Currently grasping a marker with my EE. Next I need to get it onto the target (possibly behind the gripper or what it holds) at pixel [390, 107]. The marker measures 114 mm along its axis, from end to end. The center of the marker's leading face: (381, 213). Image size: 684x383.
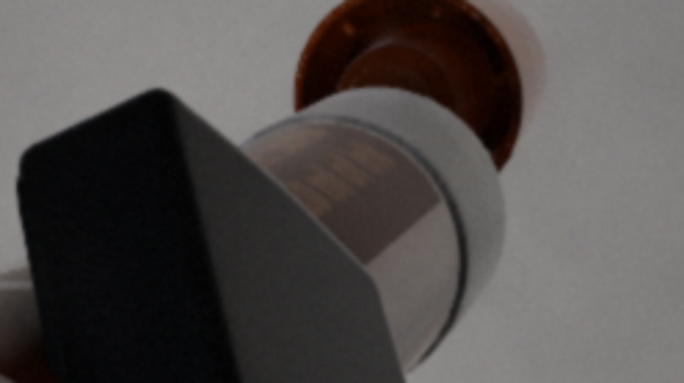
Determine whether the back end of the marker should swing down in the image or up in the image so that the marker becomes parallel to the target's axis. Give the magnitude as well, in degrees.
1 degree up

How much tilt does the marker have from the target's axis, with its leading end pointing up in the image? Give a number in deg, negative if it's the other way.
1

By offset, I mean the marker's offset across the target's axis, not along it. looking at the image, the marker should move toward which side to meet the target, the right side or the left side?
the left side

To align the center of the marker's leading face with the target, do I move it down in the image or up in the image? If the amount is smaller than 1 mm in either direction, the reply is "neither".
Up

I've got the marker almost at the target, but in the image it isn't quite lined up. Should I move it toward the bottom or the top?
top
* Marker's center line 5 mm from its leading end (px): (365, 225)
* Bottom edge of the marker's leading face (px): (381, 340)
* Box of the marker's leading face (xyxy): [257, 86, 507, 340]
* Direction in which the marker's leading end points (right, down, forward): [0.26, -0.03, 0.97]

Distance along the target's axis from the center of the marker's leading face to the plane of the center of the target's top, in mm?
Can't tell exactly when looking along the axis: about 0 to 15 mm. A side view would help.
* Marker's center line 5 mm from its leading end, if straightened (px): (364, 224)
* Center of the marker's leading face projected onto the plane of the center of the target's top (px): (410, 193)
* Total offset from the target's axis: 6.5 mm
